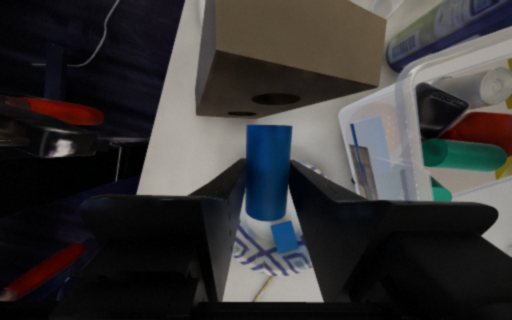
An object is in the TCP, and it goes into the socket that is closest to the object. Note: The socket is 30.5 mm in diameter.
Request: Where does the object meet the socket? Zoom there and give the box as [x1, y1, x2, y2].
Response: [150, 20, 360, 230]
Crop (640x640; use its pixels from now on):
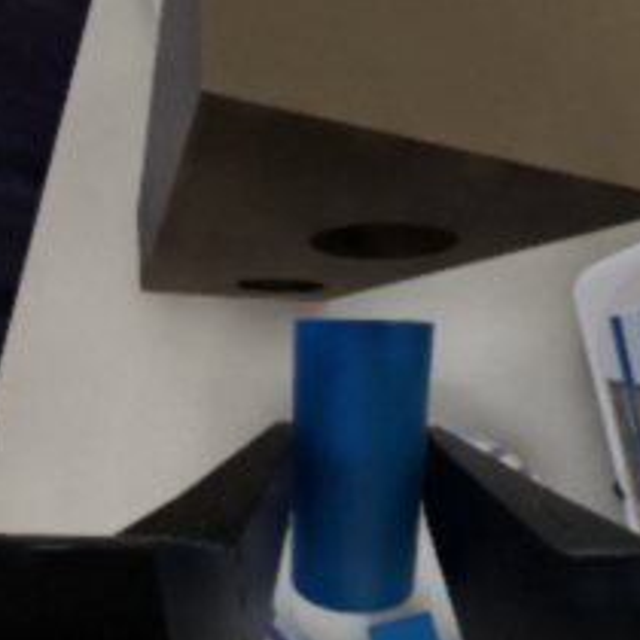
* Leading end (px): (363, 320)
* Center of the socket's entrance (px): (382, 244)
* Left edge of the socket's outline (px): (308, 244)
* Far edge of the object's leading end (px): (364, 321)
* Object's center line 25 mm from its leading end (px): (358, 436)
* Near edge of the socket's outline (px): (384, 223)
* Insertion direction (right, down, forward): [0.01, -0.99, -0.15]
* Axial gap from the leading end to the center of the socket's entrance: 15.3 mm
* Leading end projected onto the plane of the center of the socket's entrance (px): (365, 244)
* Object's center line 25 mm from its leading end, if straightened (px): (360, 437)

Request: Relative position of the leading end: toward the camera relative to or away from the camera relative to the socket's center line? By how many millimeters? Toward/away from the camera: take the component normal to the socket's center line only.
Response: Can't tell exactly from this view: somewhere between 1.0 mm toward and 10.0 mm away. I'd look again from closer, or from another side.

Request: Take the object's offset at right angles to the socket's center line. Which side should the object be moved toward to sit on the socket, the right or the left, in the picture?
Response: right

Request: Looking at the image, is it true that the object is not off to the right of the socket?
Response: Yes

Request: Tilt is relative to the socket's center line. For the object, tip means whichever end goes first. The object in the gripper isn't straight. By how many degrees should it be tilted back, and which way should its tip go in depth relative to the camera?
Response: 4°, tip away from the camera

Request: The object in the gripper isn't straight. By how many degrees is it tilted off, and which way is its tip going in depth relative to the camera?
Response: 4°, tip toward the camera
